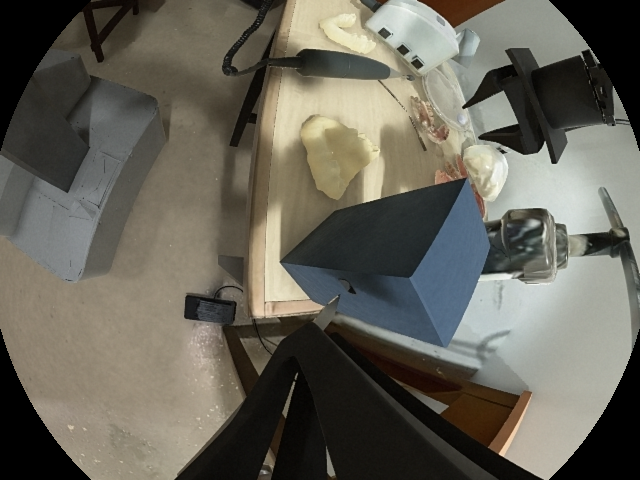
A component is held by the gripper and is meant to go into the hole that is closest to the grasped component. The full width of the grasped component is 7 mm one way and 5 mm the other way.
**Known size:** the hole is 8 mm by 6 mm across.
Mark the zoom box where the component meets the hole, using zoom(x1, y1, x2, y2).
zoom(270, 230, 370, 330)
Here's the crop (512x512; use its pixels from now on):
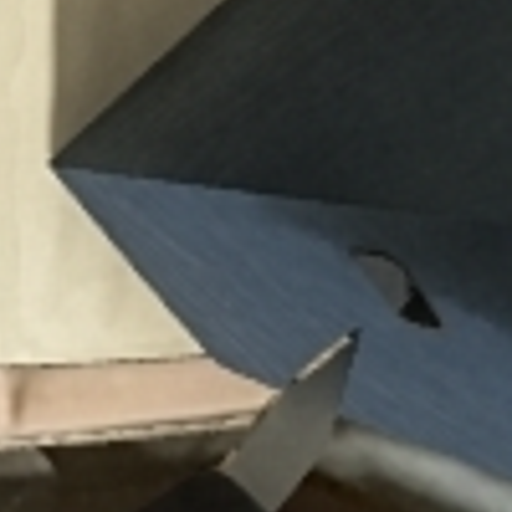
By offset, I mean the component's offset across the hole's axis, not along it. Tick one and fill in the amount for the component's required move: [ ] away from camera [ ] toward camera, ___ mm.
Away from camera, 5.8 mm
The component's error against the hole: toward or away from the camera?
Toward
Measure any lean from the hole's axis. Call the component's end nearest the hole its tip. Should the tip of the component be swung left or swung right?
It should be swung right.
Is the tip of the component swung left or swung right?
It's swung left.
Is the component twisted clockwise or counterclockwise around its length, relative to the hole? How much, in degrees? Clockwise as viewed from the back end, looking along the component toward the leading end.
Clockwise, 2 degrees
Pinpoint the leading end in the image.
(359, 330)
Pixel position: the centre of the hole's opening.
(399, 291)
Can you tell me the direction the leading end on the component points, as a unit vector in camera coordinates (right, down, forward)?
[0.57, -0.68, 0.45]
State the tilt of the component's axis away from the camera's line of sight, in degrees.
71 degrees
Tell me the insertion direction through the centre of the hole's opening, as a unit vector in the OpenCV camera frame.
[0.66, -0.63, 0.40]
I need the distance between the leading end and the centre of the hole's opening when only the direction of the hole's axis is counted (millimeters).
6.4 mm
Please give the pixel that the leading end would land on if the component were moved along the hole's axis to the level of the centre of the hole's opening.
(413, 268)
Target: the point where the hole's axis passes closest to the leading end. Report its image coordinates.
(348, 350)
